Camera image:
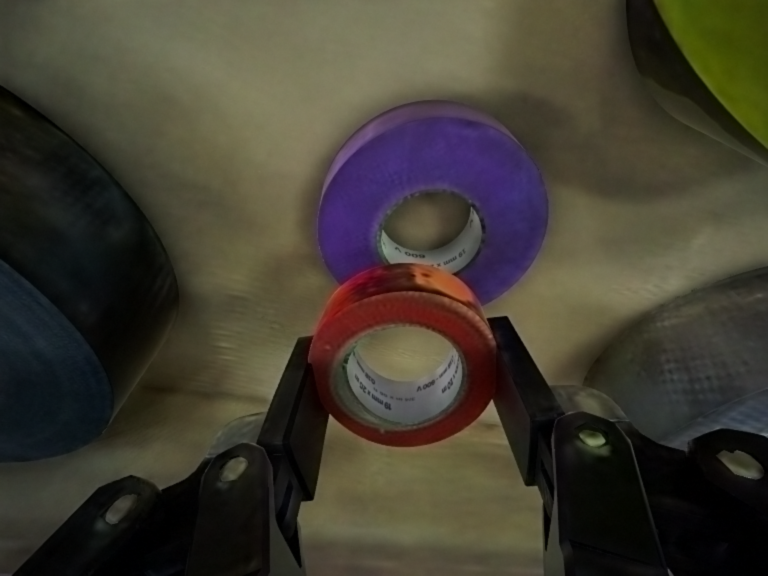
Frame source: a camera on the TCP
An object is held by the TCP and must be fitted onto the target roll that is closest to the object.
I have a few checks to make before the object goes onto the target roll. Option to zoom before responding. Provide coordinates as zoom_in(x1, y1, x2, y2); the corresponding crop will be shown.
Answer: zoom_in(160, 10, 630, 480)
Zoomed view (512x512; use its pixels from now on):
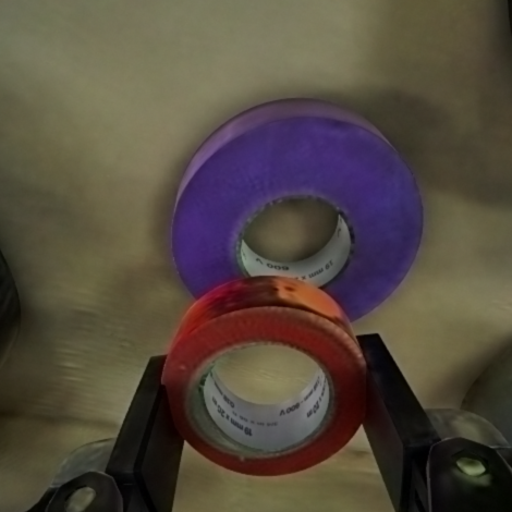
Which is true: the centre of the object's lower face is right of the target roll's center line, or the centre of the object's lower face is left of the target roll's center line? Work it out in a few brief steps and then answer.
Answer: Leading end at (265, 360), target roll at (296, 251)
Gap along the axis ≈ 24.5 mm
Pushed straight on, it lands at (262, 303)
Its miss has a component of 39.7 px left
Scale that way ≈ 3.22 px/mm
Offset = 39.7 / 3.22 = 12.3 mm
Answer: left
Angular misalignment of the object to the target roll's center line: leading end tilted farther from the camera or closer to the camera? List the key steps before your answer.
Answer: If it were straight, the object would be seen about 49° from end-on
It's seen about 35° from end-on
Its tail end leans 49 - 35 = 14° closer to the camera, so its leading end points farther from the camera
Answer: farther
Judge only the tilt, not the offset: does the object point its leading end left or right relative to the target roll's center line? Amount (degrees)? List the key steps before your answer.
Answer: Leading end at (265, 360)
10 mm back along its center line: (266, 382)
If it were straight, that would be at (266, 389)
The difference has a component of 0.7 px right
At about 3.85 px/mm, that's 0.7 / 3.85 = 0.2 mm
Its tail end leans asin(0.2 / 10) = 1° that way, so its leading end points left
Answer: left, 1°
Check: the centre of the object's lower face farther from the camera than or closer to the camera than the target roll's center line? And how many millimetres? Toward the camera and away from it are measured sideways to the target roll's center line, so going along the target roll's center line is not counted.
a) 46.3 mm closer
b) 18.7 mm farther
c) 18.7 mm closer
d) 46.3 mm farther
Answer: b
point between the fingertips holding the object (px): (265, 366)
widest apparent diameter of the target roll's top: 256 px
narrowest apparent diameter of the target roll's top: 216 px
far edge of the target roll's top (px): (302, 338)
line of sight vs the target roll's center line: 33°
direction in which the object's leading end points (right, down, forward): [0.02, -0.45, 0.89]
